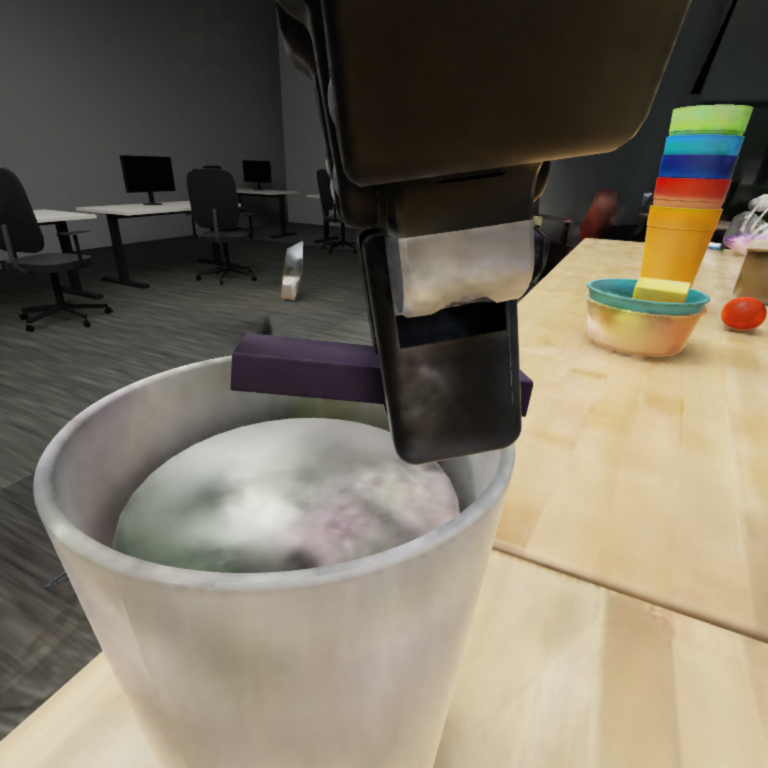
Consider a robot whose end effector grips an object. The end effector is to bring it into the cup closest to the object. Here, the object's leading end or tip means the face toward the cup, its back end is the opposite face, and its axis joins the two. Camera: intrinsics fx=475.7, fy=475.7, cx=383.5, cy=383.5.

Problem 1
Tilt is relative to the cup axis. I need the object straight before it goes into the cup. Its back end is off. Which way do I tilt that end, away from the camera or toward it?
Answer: Toward the camera.

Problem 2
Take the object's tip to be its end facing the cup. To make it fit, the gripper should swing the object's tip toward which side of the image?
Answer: Right

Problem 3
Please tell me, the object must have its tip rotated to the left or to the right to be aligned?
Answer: To the right.

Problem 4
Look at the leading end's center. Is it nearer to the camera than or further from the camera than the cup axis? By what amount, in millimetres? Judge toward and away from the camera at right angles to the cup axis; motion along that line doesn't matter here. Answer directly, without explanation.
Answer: Nearer, 16.9 mm

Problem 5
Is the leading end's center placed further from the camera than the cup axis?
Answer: No

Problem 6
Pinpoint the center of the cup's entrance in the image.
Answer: (293,420)

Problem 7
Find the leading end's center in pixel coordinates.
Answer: (379,391)

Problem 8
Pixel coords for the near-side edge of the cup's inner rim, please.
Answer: (270,580)

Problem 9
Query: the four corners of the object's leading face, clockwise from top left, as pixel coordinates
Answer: (245,366), (502,391), (525,418), (229,391)

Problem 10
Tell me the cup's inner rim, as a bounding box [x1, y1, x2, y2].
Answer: [56, 351, 500, 577]

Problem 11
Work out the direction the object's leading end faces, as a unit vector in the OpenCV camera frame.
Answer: [-0.12, 0.94, 0.33]

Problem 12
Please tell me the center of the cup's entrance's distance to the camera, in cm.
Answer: 11.4 cm

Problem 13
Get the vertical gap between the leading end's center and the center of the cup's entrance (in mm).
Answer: 15.1 mm

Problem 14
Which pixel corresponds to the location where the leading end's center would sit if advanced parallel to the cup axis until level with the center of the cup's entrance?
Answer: (377,457)
